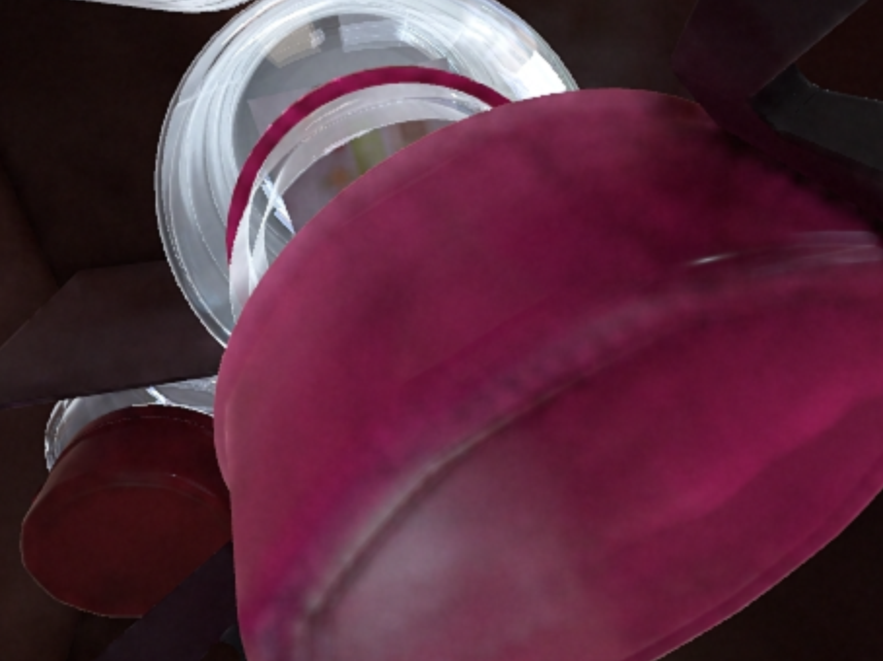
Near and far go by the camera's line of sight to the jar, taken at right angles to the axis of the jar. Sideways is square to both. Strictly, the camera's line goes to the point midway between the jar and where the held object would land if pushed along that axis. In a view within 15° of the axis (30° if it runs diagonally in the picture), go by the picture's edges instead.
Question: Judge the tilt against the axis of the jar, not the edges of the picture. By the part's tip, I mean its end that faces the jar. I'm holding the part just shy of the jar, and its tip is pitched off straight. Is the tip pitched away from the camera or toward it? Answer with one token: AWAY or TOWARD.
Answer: TOWARD
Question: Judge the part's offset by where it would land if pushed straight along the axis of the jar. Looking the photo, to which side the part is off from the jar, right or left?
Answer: Right
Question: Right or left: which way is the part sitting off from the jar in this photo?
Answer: right
